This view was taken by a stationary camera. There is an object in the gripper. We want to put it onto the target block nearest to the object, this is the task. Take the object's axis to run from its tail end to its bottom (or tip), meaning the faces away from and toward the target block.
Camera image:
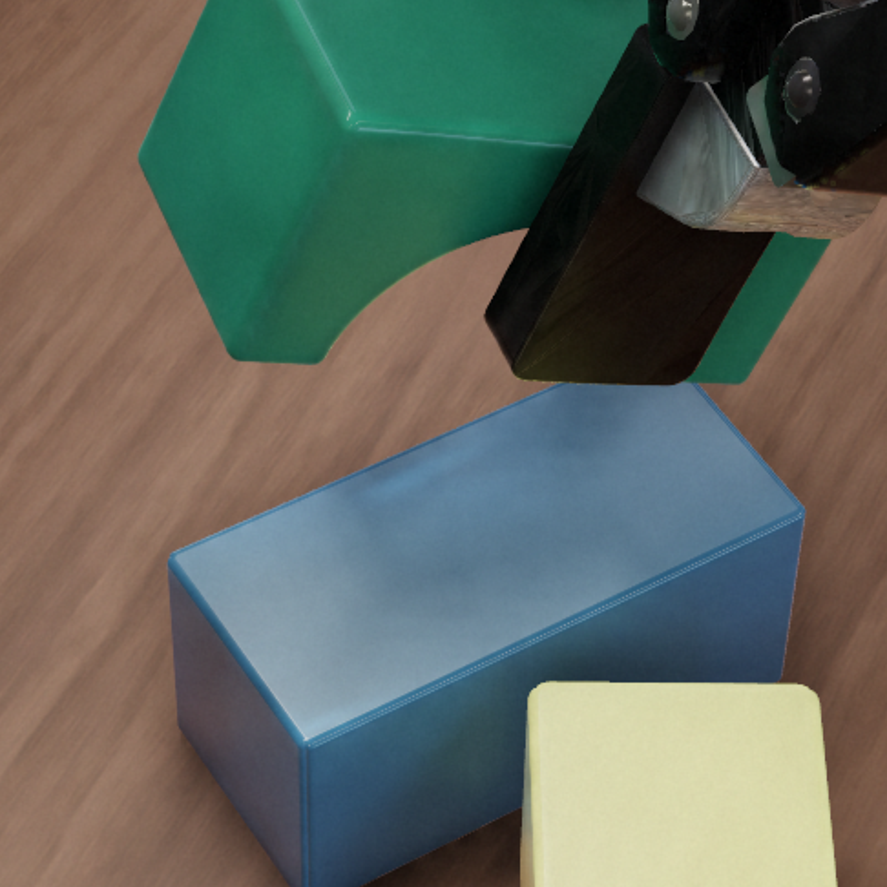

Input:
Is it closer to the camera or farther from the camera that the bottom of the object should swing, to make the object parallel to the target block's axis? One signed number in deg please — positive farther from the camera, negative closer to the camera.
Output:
9

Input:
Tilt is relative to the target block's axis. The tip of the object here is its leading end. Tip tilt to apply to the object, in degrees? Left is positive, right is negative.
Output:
-22°

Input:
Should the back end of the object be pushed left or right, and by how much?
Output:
Left, 22°

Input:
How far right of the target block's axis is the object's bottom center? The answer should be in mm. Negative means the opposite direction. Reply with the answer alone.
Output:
-5.3

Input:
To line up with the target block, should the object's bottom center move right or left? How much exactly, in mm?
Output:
5.3 mm right

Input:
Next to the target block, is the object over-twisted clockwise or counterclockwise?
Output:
clockwise

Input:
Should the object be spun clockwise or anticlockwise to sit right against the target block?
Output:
anticlockwise

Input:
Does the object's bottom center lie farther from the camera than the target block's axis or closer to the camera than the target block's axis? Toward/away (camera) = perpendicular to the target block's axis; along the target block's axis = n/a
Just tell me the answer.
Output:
Farther
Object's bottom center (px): x=446, y=278
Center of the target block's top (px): x=490, y=531
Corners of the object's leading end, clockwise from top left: x=128, y=158, x=635, y=200, x=746, y=391, x=227, y=367
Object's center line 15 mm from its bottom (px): x=507, y=164
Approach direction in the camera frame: [-0.07, 0.64, 0.76]
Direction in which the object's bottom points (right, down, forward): [-0.44, 0.69, 0.57]
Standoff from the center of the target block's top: 23.6 mm
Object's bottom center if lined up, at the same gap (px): x=497, y=375
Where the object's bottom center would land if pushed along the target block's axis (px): x=442, y=435
